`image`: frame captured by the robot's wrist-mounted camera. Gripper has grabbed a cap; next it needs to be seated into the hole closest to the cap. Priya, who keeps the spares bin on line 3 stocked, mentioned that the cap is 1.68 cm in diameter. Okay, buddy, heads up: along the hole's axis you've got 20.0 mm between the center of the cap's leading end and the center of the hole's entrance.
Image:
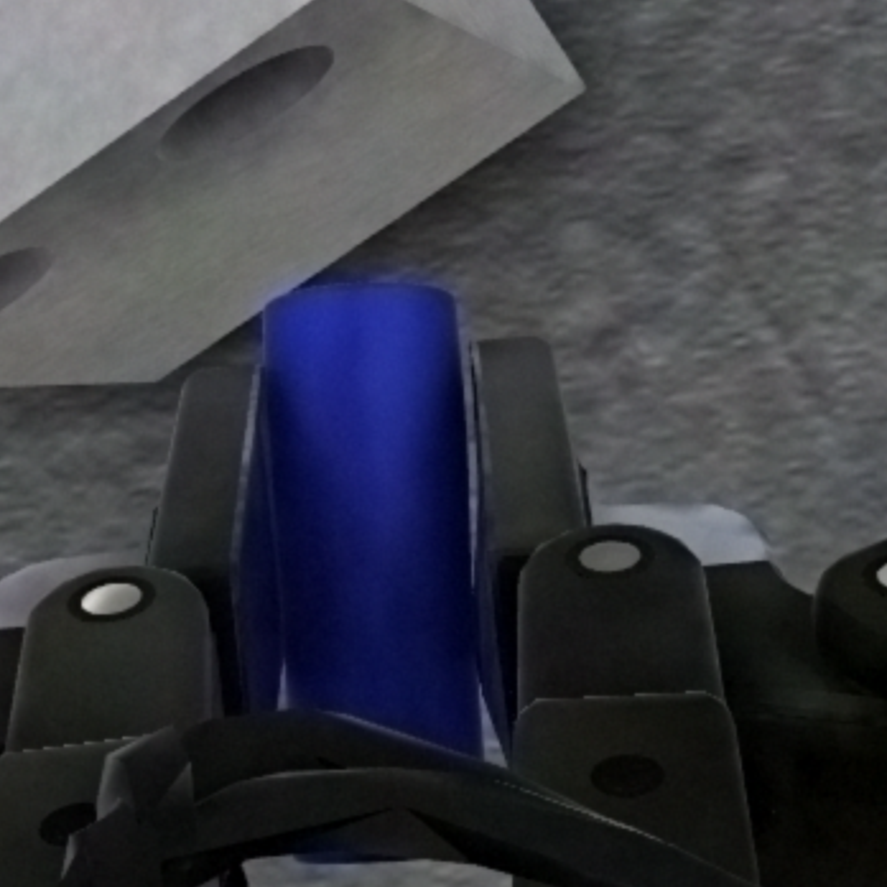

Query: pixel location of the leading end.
(358, 298)

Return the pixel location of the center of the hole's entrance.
(246, 104)

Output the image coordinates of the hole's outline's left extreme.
(158, 157)

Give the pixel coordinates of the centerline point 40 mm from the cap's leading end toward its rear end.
(388, 787)

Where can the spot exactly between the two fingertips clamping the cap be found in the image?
(369, 466)

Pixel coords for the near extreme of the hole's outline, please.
(230, 78)

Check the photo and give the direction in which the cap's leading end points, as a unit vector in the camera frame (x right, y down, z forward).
[-0.06, -0.96, 0.27]

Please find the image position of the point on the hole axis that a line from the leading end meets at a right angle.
(362, 297)

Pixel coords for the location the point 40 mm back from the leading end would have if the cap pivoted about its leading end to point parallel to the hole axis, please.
(610, 717)

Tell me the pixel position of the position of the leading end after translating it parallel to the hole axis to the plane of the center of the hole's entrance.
(242, 105)

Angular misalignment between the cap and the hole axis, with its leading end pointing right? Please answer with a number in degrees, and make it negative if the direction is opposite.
27

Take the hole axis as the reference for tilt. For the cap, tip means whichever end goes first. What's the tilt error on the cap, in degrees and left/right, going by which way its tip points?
27° right

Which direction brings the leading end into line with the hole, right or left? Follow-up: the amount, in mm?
0 mm

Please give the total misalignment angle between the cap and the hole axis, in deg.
27°
